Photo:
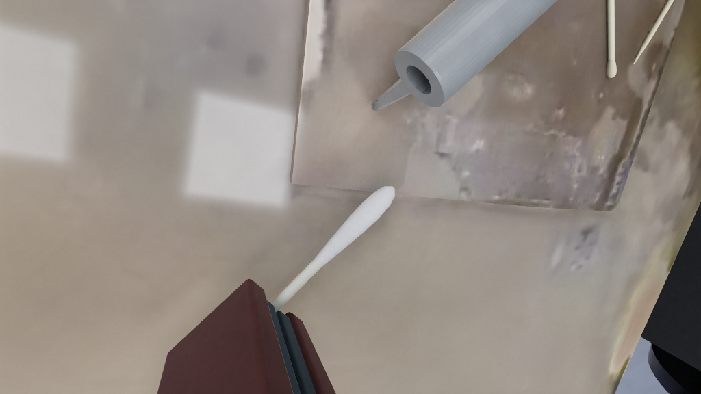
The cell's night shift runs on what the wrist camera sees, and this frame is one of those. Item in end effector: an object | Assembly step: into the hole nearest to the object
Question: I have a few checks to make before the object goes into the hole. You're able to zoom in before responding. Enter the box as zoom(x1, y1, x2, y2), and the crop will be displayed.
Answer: zoom(240, 30, 550, 340)
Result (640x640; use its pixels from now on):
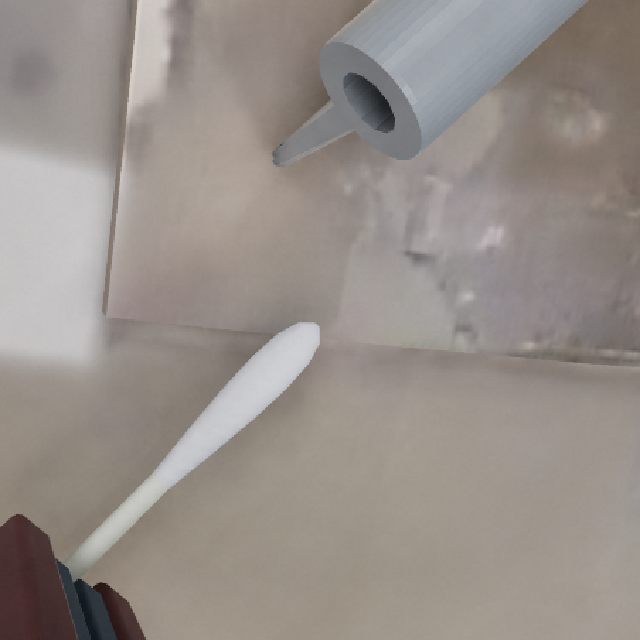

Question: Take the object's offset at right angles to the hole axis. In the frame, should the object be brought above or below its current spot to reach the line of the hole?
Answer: Above

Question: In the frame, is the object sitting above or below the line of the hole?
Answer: Below

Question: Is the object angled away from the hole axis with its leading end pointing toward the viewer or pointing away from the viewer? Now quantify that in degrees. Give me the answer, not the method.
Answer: 4.0° away

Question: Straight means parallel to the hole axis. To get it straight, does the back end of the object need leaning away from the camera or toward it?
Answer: Away from the camera

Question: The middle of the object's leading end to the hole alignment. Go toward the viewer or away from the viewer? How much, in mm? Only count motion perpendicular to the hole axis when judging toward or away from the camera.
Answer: 13.7 mm toward

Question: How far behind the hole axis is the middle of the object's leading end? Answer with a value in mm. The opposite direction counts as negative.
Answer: 13.7
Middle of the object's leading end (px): (316,325)
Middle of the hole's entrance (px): (368,103)
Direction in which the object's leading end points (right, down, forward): [0.70, -0.69, 0.15]
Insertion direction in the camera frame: [0.73, -0.67, 0.08]
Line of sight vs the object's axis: 75.4°
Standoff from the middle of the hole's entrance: 13.9 mm
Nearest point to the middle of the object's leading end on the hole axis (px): (251,209)
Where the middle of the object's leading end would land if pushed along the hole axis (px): (411,237)
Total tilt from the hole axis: 4.4°
